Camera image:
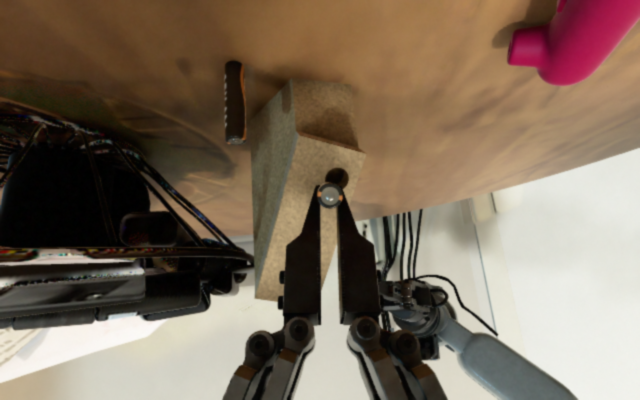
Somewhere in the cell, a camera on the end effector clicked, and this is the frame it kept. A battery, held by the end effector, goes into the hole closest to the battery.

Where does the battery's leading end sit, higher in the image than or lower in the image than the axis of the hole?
Lower
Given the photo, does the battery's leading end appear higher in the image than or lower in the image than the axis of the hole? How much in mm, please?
Lower, 5.8 mm
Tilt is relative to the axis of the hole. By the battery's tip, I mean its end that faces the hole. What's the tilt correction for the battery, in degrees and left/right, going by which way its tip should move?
9° left
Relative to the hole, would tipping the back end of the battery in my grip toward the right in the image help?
Yes
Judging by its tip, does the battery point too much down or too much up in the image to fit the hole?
down
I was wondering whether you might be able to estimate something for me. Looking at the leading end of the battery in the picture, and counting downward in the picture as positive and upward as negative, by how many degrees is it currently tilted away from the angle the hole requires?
+15°
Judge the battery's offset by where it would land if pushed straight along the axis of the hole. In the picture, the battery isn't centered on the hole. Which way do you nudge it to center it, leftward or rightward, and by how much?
Rightward, 6.2 mm
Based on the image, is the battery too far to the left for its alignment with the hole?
Yes
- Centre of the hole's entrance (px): (337, 179)
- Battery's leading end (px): (326, 191)
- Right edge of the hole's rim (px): (348, 178)
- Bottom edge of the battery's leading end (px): (326, 201)
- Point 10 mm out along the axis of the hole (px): (341, 184)
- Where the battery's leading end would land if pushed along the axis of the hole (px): (325, 190)
